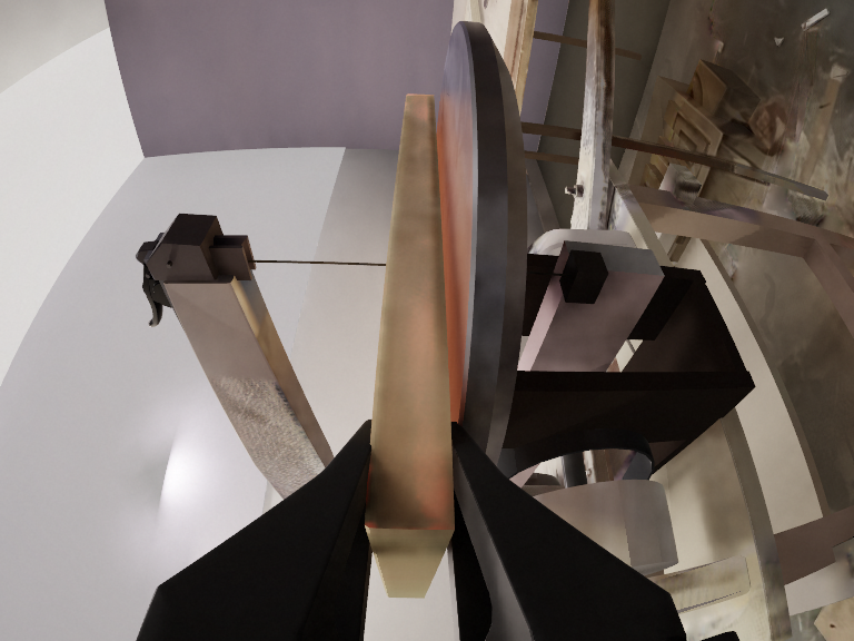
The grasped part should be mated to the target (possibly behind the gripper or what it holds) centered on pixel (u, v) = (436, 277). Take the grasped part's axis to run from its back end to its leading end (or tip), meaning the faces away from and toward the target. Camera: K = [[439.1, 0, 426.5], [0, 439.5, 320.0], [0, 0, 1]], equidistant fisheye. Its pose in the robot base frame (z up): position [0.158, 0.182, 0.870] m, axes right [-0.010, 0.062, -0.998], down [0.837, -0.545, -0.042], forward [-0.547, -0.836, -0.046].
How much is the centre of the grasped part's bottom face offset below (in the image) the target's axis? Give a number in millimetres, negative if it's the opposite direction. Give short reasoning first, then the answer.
Leading end at (430, 312), target at (436, 277)
Gap along the axis ≈ 2.5 mm
Pushed straight on, it lands at (435, 312)
Its miss has a component of 35.5 px down in the image
Scale that way ≈ 2.04 px/mm
Offset = 35.5 / 2.04 = 17.4 mm
=> 17.4
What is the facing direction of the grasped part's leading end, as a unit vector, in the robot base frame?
[0.00, 0.01, -1.00]
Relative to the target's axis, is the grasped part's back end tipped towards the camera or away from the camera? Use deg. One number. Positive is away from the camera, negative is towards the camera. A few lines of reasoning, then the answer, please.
If it were straight, the grasped part would be seen about 87° from end-on
It's seen about 87° from end-on
Its back end leans 87 - 87 = 0°
=> 0
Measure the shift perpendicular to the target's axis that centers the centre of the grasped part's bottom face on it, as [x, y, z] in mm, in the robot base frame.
[-15.4, 8.4, 0.0]
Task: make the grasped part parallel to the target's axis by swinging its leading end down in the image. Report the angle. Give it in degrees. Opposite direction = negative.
1
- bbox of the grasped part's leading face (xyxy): [424, 94, 454, 604]
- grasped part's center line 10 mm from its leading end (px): (409, 311)
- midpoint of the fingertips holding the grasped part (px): (412, 438)
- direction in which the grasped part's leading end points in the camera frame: [1.00, 0.03, 0.04]
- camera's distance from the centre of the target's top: 21.7 cm
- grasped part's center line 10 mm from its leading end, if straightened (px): (409, 311)
